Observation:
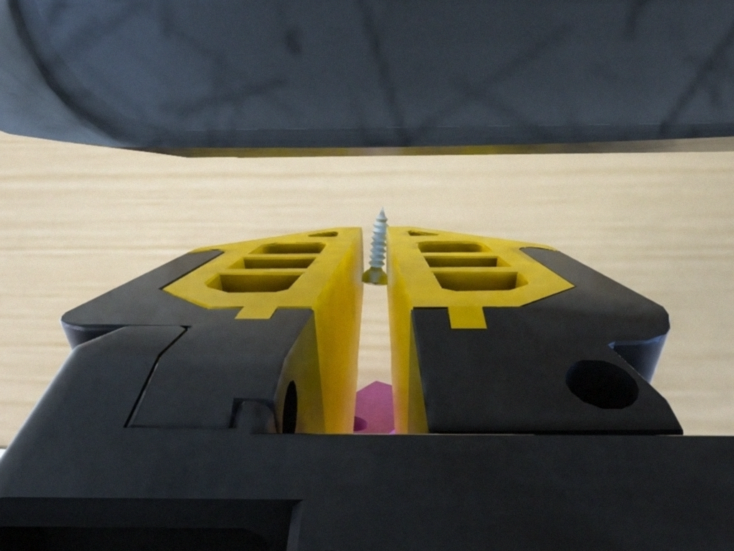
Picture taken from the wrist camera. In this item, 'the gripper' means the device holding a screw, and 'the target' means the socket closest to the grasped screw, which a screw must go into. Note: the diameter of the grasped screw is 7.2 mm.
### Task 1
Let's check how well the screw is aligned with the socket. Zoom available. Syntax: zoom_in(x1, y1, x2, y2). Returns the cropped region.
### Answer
zoom_in(150, 70, 540, 460)
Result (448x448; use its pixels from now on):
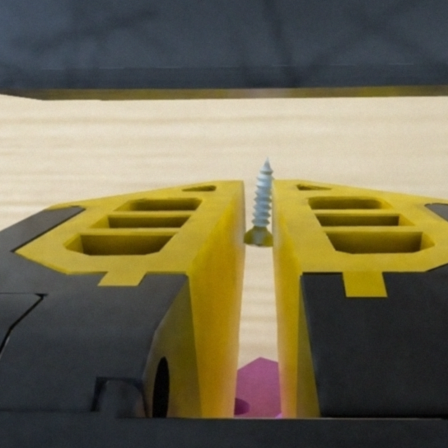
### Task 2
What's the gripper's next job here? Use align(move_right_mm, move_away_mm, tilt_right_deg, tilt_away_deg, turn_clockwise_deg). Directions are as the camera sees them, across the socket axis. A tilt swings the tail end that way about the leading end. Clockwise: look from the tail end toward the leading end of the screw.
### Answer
align(-1.5, -4.9, 1, 0, 0)
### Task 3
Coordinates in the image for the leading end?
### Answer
(258, 245)
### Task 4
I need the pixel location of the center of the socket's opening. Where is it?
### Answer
(229, 405)
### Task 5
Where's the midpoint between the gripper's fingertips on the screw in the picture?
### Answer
(258, 210)
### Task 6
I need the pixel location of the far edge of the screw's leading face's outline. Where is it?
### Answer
(258, 242)
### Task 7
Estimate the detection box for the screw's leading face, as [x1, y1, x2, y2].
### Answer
[238, 241, 277, 250]
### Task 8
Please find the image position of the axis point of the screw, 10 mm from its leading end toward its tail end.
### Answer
(264, 192)
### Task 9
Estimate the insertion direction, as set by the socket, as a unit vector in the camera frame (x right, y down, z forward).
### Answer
[-0.12, 0.98, 0.17]
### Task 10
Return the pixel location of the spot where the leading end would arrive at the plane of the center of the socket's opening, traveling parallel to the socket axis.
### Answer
(239, 395)
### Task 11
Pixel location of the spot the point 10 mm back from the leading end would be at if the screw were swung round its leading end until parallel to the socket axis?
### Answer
(264, 192)
